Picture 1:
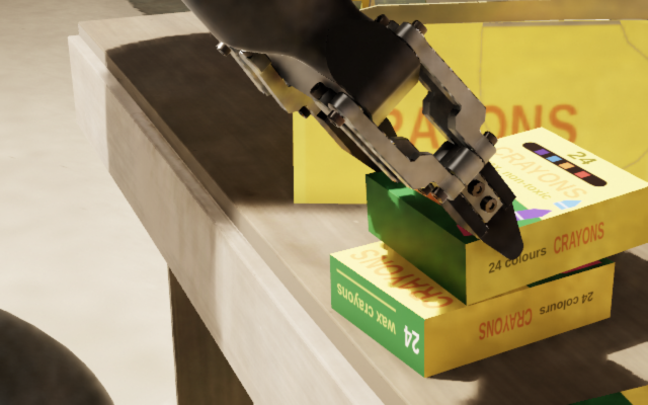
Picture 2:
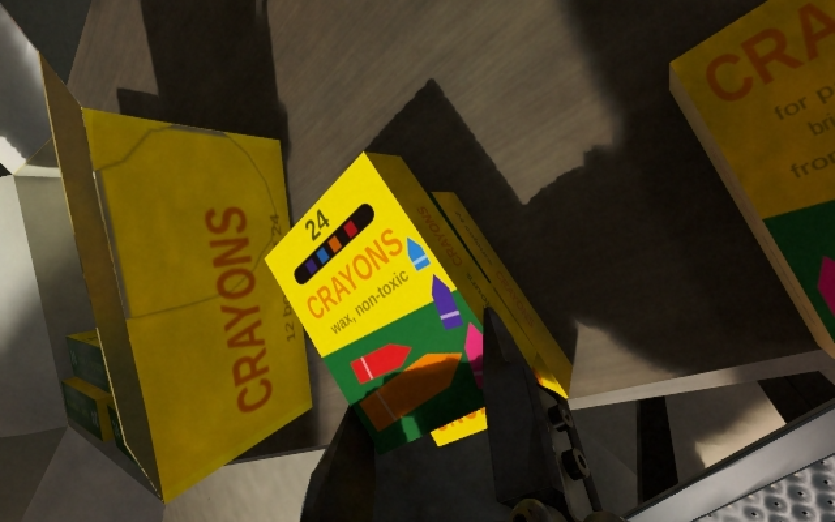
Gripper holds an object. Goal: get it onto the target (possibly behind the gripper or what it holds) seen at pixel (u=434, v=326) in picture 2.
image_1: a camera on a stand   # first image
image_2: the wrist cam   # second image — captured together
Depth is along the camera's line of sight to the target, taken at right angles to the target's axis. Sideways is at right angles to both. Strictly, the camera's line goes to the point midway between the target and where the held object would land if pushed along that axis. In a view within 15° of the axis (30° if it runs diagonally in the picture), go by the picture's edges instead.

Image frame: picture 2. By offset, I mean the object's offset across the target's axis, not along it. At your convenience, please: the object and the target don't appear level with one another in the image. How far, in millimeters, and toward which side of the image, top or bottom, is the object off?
Toward the top, 19 mm
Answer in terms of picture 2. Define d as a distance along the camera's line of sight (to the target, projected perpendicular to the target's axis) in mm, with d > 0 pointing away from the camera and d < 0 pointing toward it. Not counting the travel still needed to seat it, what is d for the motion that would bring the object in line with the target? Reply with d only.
-2
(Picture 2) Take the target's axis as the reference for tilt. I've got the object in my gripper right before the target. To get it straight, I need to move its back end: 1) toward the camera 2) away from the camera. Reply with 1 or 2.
2
